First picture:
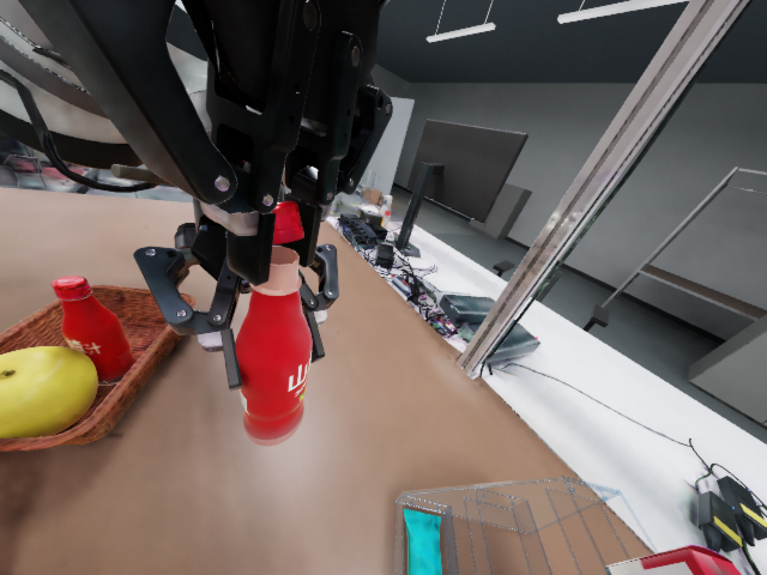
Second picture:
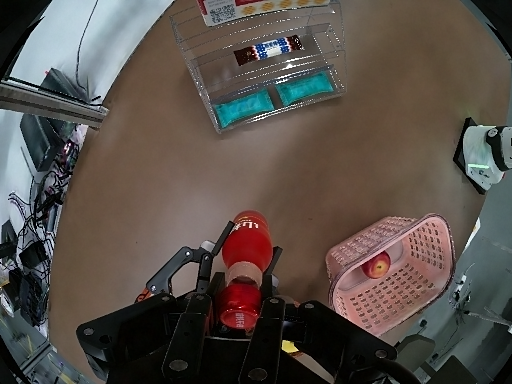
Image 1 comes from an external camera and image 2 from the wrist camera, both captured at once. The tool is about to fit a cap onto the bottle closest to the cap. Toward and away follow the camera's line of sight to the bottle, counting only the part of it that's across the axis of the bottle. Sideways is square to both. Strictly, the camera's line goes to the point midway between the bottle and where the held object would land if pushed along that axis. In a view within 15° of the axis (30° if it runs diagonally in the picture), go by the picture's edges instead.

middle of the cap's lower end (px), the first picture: [278, 239]
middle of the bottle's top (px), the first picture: [277, 254]
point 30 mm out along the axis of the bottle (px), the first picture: [278, 201]
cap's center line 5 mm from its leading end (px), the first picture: [275, 230]
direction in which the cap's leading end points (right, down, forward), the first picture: [0.07, 0.92, 0.39]
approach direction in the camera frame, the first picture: [-0.26, 0.82, 0.51]
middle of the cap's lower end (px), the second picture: [241, 296]
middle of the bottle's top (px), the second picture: [242, 289]
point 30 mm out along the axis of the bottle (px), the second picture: [239, 314]
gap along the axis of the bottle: 9.1 mm
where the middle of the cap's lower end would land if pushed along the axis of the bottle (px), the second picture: [242, 289]
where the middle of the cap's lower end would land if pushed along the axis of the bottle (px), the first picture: [277, 254]

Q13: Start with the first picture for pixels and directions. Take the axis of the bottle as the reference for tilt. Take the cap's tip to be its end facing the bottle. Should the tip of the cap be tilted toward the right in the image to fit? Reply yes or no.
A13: no

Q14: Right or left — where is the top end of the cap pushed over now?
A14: It is pushed over to the left.

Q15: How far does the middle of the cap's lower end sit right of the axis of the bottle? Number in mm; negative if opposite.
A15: 0.2

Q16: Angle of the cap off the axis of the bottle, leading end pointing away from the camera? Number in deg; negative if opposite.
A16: -15

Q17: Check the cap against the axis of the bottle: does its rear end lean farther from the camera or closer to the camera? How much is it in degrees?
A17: farther, 15°

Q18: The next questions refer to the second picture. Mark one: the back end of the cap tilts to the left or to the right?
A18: right
